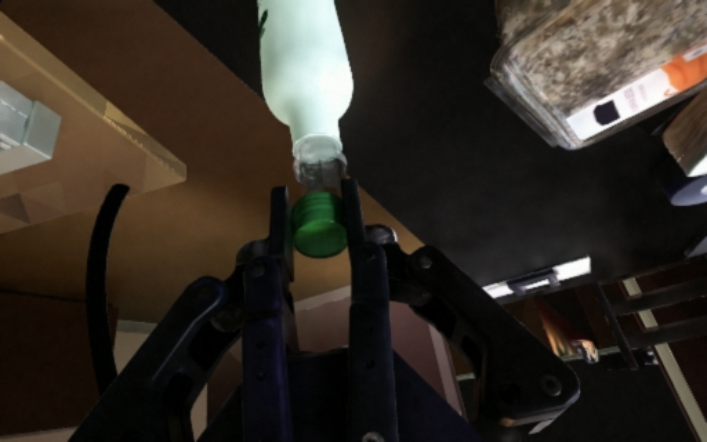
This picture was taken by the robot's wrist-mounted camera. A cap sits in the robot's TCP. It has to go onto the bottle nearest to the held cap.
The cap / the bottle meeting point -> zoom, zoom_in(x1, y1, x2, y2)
zoom_in(260, 150, 400, 290)
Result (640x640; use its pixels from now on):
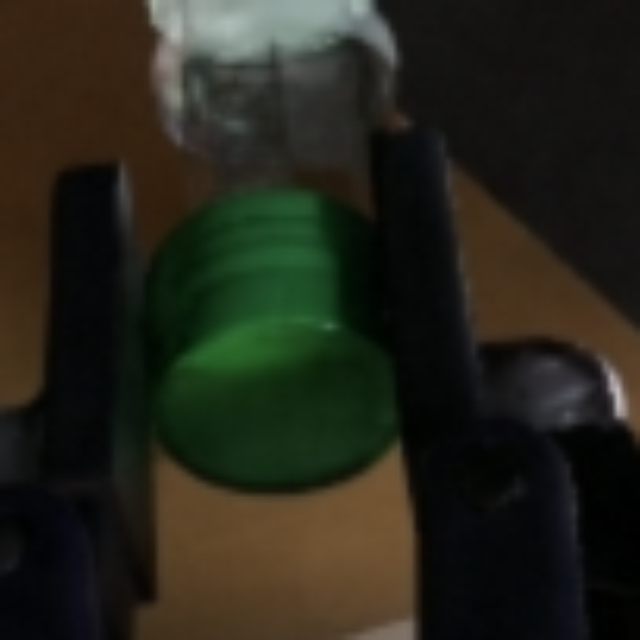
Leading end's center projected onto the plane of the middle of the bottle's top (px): (266, 219)
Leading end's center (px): (274, 280)

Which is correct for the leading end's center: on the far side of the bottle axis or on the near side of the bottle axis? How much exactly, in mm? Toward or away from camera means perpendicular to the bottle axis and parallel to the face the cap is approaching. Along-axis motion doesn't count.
0.1 mm to the far side
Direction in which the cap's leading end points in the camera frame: [-0.10, -0.72, 0.68]
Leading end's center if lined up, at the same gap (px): (304, 276)

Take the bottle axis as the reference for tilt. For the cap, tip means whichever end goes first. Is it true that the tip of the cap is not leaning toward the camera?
Yes

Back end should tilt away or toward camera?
away
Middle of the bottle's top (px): (295, 215)
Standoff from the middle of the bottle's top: 6.9 mm
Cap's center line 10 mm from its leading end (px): (278, 356)
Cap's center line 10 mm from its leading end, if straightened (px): (286, 372)
